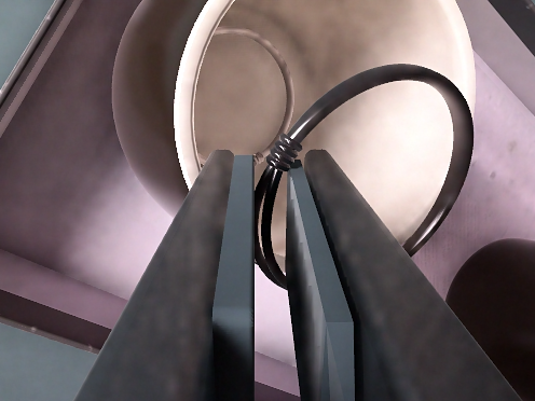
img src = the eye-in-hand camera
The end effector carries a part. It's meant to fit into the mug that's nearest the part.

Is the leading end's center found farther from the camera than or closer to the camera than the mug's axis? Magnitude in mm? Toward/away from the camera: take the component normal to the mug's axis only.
3 mm closer
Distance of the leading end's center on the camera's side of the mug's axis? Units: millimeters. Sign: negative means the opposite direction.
+3
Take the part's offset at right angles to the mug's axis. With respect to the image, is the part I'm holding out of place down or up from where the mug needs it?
down
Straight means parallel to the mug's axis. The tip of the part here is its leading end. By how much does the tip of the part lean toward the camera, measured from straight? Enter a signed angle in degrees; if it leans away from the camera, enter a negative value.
11°
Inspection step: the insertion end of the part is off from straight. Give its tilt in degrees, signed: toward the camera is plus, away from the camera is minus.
11°
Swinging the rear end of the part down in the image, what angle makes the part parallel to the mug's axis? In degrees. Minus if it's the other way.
-13
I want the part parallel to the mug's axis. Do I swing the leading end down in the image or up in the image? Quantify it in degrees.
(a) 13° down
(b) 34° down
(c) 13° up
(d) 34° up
a
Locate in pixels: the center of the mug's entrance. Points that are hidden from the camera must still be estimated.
(346, 118)
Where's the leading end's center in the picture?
(359, 191)
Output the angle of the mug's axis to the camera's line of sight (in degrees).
33
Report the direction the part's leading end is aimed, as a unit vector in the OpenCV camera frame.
[-0.46, -0.50, 0.73]
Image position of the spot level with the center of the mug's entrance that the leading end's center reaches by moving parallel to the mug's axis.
(317, 174)
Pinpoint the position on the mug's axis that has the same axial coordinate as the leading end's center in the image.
(393, 127)
